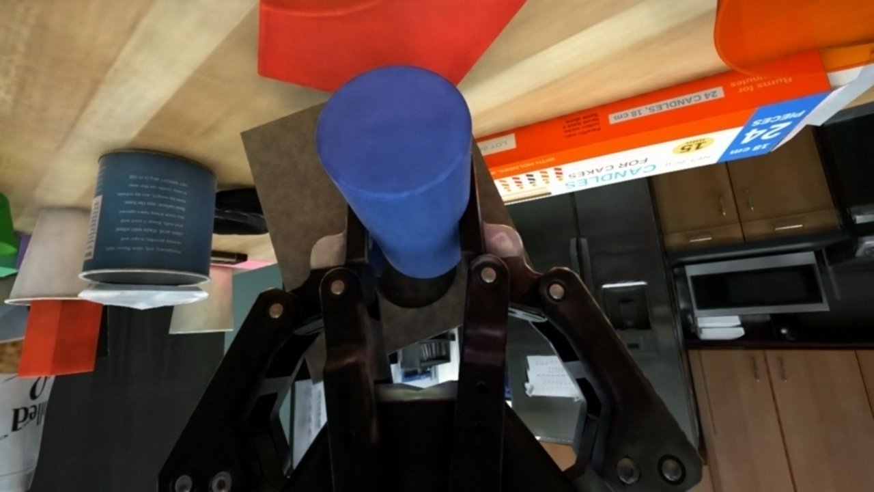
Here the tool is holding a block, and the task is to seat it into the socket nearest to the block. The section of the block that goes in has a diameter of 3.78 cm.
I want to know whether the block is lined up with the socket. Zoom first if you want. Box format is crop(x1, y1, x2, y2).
crop(250, 90, 570, 410)
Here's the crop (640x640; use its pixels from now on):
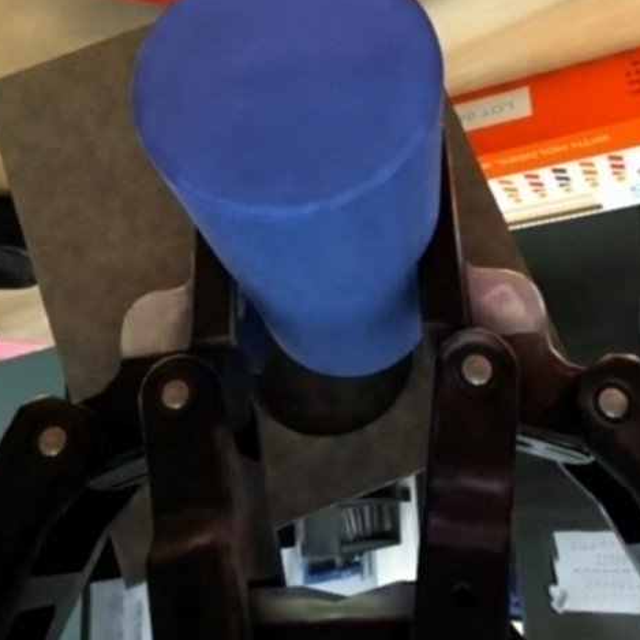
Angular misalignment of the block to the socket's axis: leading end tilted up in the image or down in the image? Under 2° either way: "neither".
Down
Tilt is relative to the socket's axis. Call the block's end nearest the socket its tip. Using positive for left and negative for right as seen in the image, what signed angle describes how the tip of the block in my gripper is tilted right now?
-2°
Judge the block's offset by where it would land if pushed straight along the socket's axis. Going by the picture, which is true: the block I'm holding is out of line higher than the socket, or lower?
higher
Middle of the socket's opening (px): (325, 346)
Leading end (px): (349, 293)
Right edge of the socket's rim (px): (414, 345)
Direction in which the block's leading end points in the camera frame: [0.07, 0.32, 0.95]
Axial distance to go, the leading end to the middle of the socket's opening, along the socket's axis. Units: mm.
Hard to tell from nearly end-on: about 1 to 19 mm. A look from the side would settle it.
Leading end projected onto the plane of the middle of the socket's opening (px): (351, 301)
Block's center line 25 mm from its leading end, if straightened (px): (339, 261)
